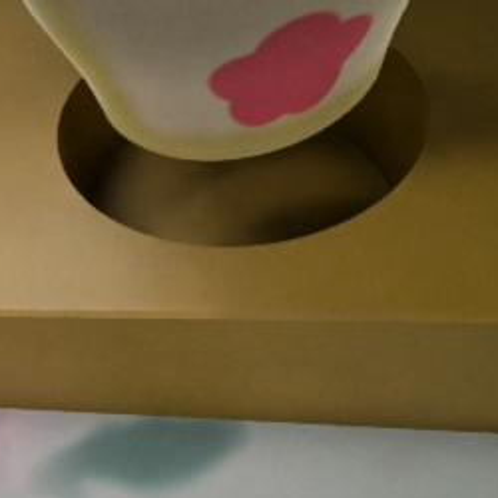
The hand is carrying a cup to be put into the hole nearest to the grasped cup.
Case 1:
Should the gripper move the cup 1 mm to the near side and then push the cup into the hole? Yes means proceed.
No. Swing the cup's top 5.4° right, pivoting on its bottom. Then make that move, and push it straight in.

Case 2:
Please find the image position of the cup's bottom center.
(232, 69)

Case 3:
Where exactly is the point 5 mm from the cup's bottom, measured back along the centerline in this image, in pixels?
(230, 41)

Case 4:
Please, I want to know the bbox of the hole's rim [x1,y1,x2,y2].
[57, 7, 429, 246]

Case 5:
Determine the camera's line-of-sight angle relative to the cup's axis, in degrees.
53.3°

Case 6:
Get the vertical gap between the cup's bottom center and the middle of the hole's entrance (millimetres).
7 mm

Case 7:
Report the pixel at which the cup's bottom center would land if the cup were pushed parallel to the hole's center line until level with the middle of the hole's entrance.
(231, 106)

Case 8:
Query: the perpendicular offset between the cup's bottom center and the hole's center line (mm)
1 mm

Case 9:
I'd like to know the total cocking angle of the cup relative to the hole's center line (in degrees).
5.4°
